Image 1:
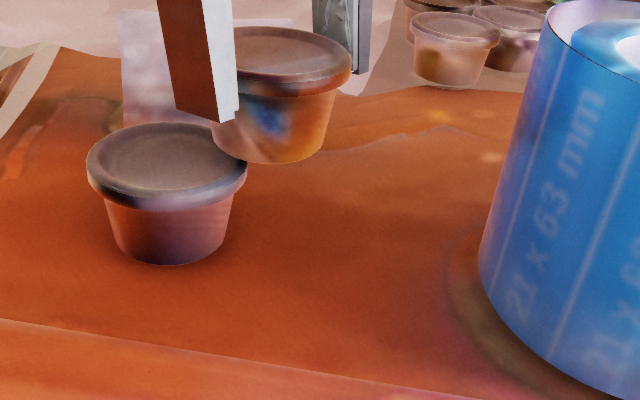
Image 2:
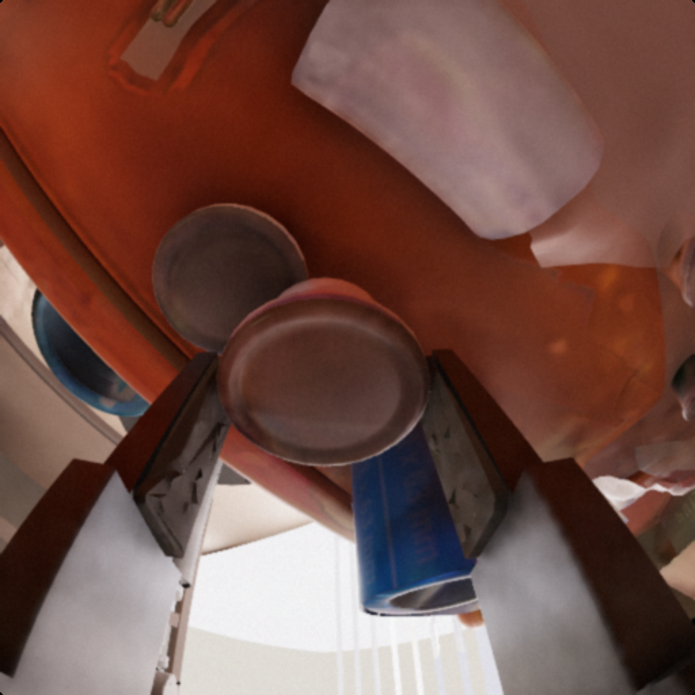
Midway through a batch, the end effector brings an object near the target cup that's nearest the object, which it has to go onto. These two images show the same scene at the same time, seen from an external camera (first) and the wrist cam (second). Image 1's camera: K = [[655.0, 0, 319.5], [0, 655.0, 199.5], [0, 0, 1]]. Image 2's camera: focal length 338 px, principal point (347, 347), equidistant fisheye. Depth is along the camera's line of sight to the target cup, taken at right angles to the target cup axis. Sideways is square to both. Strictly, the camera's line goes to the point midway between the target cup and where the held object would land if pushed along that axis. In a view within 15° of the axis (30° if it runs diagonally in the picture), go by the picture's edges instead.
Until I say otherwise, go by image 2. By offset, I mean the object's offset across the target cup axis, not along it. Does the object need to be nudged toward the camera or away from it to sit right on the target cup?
Toward it

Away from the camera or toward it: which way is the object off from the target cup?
away

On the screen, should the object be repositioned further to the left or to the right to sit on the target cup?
It should be repositioned further to the left.
